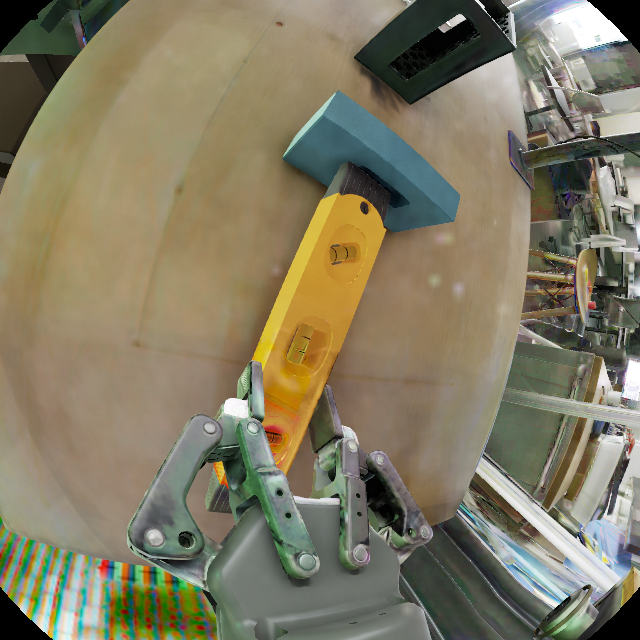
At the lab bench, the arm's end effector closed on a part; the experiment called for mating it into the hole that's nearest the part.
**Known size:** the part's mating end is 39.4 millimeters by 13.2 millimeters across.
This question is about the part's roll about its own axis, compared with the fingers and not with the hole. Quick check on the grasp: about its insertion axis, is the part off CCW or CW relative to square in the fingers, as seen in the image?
CW
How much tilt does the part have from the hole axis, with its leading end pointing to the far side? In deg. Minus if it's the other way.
0
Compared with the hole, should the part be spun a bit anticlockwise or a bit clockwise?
anticlockwise
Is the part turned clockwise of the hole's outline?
Yes.
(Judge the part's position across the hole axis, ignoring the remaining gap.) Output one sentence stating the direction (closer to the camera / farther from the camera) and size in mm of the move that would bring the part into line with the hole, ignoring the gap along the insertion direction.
Move it 4.6 mm farther from the camera.
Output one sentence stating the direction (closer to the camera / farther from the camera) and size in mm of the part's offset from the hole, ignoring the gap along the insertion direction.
The part is 4.6 mm closer to the camera.
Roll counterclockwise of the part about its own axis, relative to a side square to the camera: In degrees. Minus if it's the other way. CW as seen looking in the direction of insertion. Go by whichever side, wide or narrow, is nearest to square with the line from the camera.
-29
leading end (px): (367, 179)
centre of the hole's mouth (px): (380, 188)
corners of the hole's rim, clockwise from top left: (347, 173), (362, 164), (412, 203), (394, 208)
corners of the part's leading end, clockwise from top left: (341, 163), (350, 159), (392, 194), (382, 197)
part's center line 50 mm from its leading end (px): (341, 242)
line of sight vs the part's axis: 56 deg
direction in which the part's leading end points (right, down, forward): [0.37, -0.92, 0.08]
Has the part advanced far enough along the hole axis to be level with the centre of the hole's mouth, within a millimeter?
yes
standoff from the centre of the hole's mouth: 0.1 mm
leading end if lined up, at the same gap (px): (380, 188)
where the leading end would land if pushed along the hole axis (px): (367, 179)
